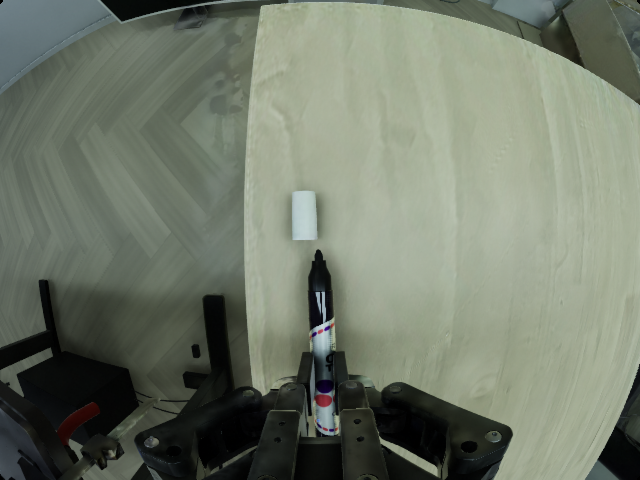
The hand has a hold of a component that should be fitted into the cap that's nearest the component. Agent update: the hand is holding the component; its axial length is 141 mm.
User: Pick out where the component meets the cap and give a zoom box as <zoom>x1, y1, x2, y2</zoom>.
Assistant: <zoom>280, 200, 380, 300</zoom>
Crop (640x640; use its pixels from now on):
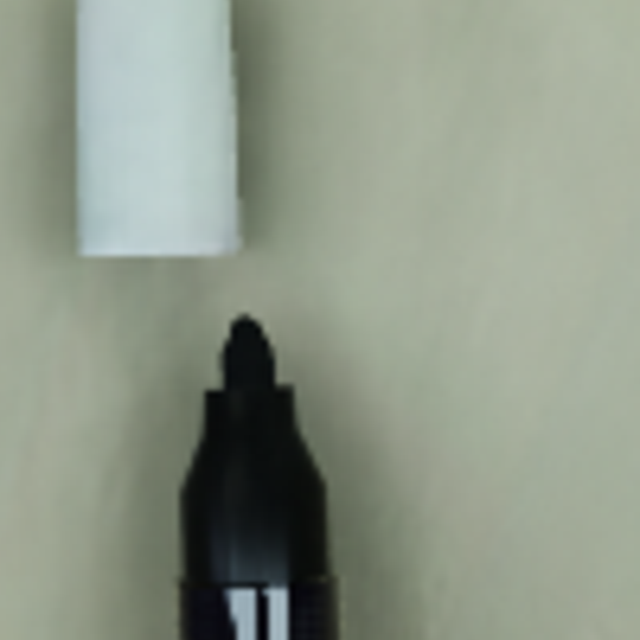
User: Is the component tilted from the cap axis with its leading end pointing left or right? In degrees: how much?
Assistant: 1 degree left
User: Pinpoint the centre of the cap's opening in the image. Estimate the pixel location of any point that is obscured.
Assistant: (160, 253)
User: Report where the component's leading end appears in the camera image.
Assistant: (245, 314)
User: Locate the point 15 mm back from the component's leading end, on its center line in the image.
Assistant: (252, 483)
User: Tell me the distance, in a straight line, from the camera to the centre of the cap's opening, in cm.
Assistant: 15.9 cm
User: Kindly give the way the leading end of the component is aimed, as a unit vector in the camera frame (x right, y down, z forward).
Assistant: [-0.05, -1.00, 0.07]
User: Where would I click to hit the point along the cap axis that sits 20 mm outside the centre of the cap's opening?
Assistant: (167, 472)
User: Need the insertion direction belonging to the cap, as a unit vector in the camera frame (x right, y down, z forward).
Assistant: [-0.03, -1.00, -0.03]
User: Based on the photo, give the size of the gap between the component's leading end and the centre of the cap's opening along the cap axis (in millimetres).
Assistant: 6
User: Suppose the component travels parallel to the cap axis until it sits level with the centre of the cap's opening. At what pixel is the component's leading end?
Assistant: (243, 251)
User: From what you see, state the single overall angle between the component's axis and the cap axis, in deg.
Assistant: 5
